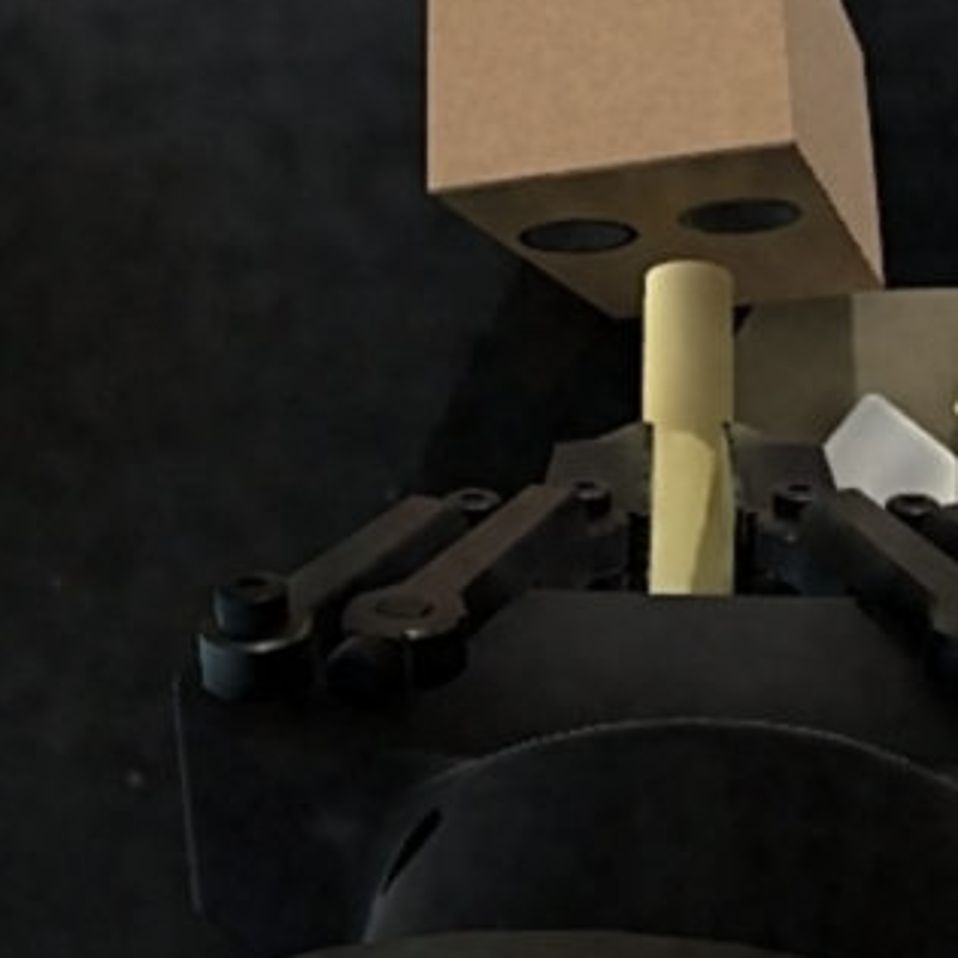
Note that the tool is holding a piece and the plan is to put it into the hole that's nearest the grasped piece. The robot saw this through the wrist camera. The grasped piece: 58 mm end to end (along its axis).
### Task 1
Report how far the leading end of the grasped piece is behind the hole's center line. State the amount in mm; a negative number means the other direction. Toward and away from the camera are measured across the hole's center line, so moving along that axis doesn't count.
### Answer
0

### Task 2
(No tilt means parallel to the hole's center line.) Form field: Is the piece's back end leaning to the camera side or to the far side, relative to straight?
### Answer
The back end leans 8° to the camera side.

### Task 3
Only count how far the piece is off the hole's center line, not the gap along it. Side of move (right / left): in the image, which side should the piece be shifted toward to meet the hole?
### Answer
Right

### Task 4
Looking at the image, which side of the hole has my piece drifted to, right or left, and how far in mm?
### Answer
Left, 9 mm

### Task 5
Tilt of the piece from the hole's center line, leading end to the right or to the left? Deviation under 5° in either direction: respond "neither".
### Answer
neither

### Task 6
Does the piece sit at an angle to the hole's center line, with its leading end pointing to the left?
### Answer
No
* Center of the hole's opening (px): [740, 217]
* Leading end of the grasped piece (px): [688, 277]
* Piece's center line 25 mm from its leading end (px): [687, 425]
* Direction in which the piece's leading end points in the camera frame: [0.04, -0.91, 0.40]

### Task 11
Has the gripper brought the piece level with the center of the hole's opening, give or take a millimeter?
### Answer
No
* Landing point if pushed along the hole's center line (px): [685, 220]
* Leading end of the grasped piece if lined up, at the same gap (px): [743, 273]
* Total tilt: 8°
